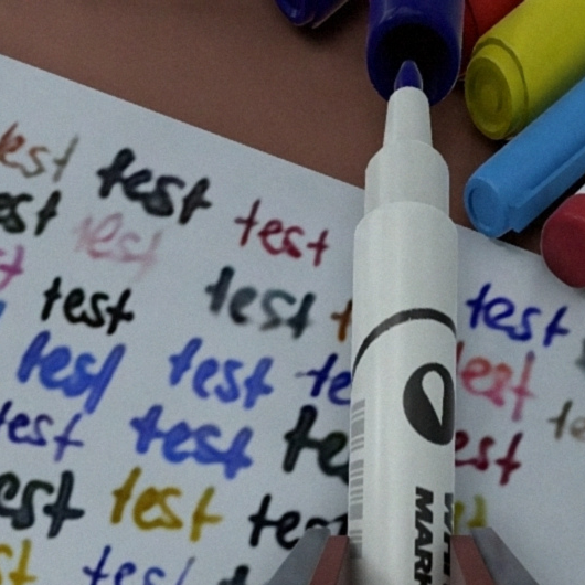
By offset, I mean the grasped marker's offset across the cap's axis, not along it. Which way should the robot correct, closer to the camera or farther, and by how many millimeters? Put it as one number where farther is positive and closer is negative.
+10 mm
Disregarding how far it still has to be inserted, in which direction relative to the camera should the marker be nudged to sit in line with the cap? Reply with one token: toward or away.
away
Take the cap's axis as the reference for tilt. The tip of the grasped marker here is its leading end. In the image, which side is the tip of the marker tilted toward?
Left
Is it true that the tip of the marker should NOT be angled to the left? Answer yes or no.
yes
